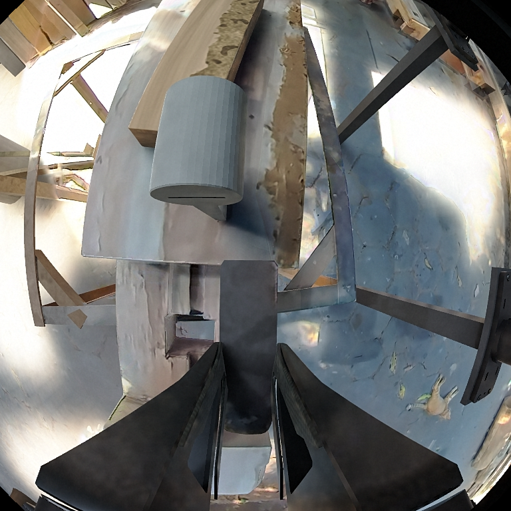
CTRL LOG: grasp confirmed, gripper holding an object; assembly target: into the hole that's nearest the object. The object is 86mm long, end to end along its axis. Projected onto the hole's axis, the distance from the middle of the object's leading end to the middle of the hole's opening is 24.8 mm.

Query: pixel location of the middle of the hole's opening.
(195, 197)

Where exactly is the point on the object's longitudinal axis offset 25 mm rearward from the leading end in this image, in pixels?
(248, 322)

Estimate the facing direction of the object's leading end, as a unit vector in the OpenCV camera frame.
[0.02, -1.00, -0.01]

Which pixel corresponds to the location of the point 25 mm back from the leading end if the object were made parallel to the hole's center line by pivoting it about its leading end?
(247, 322)

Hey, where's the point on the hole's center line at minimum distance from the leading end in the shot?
(192, 257)

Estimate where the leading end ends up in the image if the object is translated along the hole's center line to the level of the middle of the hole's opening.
(251, 197)

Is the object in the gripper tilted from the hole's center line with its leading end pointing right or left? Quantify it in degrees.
1 degree left

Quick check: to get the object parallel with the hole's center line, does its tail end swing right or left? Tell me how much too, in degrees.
1 degree left

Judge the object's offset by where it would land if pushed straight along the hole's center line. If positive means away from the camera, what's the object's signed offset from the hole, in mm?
-5 mm

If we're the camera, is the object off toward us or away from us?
toward us

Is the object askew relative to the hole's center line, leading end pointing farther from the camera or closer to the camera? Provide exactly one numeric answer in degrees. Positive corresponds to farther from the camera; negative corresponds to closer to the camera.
0
